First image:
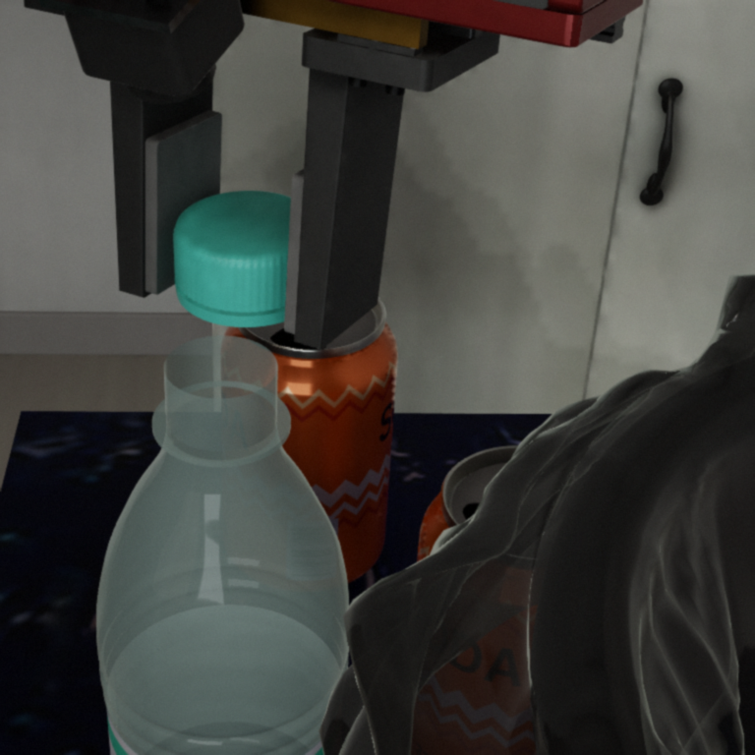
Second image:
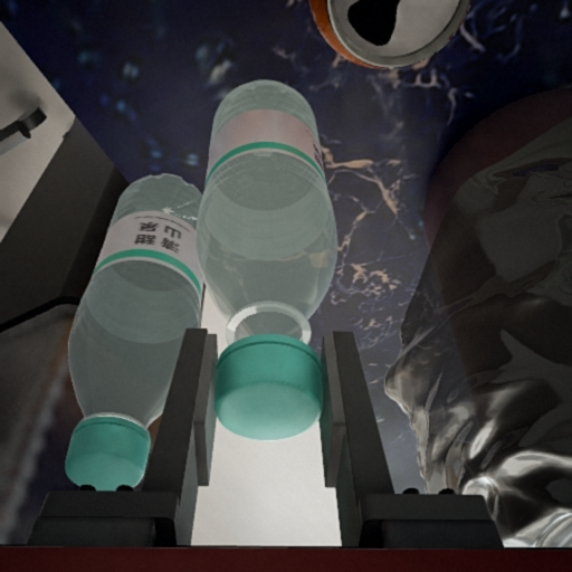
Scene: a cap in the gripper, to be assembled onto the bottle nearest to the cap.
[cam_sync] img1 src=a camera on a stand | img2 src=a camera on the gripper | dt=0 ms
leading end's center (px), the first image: (249, 286)
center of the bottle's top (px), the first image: (221, 418)
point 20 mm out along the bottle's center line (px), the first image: (220, 345)
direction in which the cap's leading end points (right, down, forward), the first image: [-0.01, 0.81, 0.59]
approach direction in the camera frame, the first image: [-0.05, 0.83, 0.56]
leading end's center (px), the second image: (268, 369)
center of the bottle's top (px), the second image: (268, 336)
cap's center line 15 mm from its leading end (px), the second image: (268, 408)
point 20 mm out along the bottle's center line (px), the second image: (269, 377)
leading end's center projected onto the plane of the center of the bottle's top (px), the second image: (267, 309)
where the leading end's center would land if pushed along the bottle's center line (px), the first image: (249, 388)
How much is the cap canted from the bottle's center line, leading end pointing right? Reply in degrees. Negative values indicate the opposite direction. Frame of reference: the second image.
1
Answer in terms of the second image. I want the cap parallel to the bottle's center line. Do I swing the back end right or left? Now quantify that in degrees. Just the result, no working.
right, 1 deg
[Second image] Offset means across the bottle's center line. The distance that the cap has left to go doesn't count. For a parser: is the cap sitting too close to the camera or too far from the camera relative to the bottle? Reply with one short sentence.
It is too close to the camera.
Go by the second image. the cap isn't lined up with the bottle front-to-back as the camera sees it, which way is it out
forward, toward the camera
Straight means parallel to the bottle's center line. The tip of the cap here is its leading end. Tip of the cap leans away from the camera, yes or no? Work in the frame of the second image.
No
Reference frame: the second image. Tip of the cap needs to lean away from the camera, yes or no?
Yes
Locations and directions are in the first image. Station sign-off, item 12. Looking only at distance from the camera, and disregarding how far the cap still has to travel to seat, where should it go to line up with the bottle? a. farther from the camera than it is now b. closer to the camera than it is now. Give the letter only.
b
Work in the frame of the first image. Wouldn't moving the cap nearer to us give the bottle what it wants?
Yes
